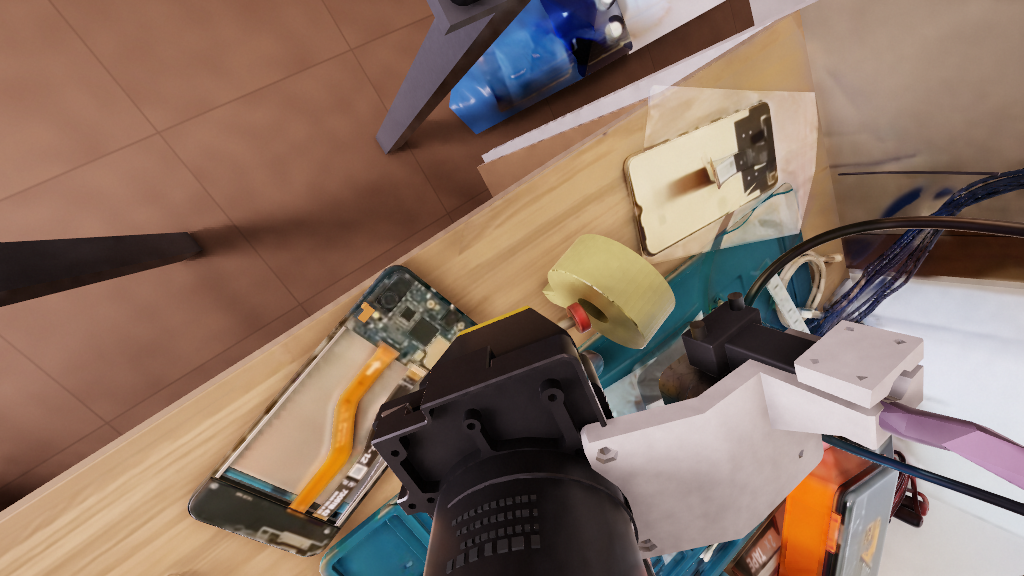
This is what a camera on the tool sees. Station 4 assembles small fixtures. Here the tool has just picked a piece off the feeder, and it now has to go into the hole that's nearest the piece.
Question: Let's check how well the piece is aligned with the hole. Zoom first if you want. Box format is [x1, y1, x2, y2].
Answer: [550, 270, 650, 370]
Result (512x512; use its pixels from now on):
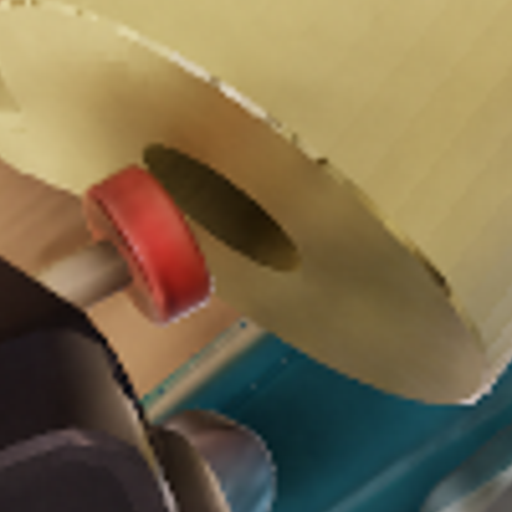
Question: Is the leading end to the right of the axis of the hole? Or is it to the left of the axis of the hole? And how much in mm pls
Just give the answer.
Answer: 2.3 mm left
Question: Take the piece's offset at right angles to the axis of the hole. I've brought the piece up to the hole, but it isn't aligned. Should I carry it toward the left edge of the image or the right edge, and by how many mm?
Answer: The right edge, 2.3 mm
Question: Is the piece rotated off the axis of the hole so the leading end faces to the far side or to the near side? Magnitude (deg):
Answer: 1 degree to the near side
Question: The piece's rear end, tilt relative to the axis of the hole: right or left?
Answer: Left
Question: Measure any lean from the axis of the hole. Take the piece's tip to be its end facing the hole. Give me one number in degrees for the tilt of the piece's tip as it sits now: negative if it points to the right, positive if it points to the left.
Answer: -22°
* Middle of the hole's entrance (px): [220, 209]
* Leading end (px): [173, 230]
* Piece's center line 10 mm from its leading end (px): [89, 276]
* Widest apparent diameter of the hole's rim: 197 px
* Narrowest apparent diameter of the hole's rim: 54 px
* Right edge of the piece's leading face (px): [214, 299]
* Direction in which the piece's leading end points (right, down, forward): [0.88, -0.46, 0.09]
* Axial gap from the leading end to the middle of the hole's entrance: 5.1 mm
